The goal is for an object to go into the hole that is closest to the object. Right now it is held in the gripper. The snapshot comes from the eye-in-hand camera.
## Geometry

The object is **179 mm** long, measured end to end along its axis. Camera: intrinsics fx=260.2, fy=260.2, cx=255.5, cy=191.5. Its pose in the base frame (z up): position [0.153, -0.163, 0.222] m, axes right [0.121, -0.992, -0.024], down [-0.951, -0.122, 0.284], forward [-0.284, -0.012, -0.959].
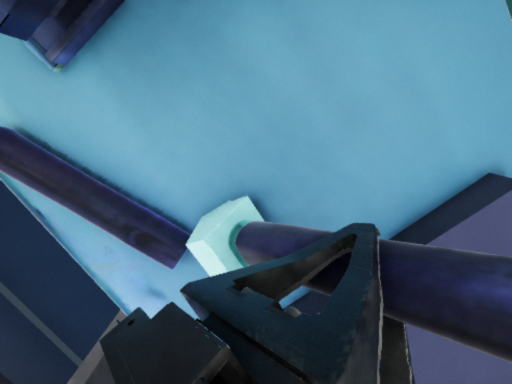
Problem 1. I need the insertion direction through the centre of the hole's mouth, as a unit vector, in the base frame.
[-0.53, 0.64, -0.56]

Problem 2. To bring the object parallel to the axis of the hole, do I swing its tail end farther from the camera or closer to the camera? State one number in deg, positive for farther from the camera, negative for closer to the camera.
9

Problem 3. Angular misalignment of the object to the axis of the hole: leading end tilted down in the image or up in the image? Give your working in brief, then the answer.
Leading end at (253, 243)
50 mm back along its center line: (302, 255)
If it were straight, that would be at (308, 232)
The difference has a component of 21.4 px down in the image
At about 1.7 px/mm, that's 21.4 / 1.7 = 12.6 mm
Its tail end leans asin(12.6 / 50) = 15° that way, so its leading end points up in the image
So: up

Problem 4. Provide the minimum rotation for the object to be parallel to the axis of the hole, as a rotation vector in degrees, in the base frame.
[9, 13, 6]

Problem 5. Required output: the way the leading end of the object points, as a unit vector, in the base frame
[-0.31, 0.58, -0.76]
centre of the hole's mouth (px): (248, 244)
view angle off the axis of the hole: 43°
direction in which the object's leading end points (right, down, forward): [-0.59, 0.01, 0.81]
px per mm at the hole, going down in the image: 1.3
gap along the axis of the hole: 5.8 mm
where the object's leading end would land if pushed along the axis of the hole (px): (248, 244)
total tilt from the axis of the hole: 17°
